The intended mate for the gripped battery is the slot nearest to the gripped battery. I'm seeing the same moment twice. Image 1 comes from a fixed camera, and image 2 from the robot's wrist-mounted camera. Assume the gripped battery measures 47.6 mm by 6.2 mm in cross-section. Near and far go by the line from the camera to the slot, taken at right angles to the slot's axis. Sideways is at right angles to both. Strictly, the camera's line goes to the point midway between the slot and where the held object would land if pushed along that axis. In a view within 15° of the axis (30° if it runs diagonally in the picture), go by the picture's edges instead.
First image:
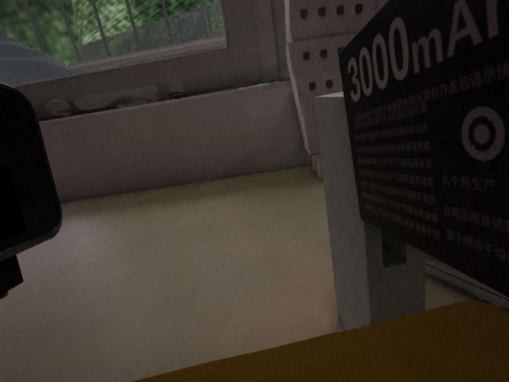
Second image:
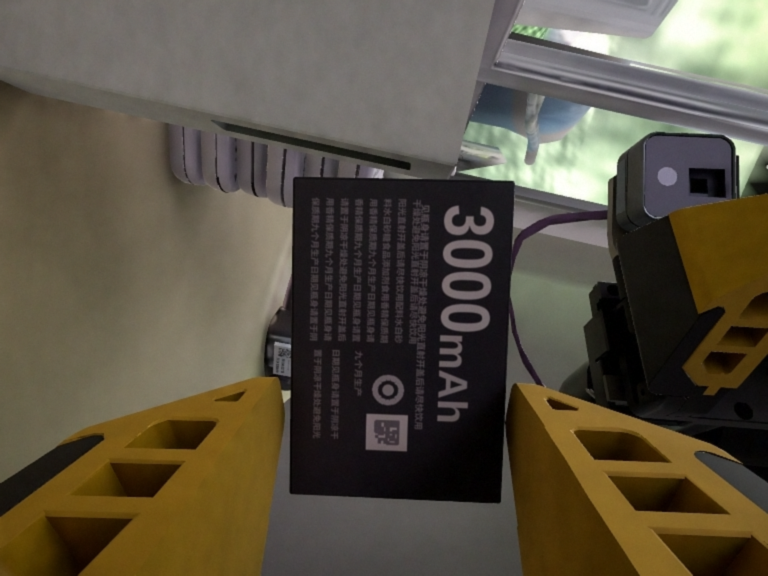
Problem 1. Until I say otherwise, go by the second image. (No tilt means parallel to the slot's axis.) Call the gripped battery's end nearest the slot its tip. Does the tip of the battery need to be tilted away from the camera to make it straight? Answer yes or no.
no

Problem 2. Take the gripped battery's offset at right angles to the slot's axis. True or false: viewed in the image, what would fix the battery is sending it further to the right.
False

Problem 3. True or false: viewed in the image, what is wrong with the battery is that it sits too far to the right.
True

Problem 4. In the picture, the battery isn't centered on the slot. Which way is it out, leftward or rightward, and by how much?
Rightward, 22.1 mm

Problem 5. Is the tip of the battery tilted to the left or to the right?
The tip is tilted to the left.

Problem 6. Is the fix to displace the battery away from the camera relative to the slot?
Yes
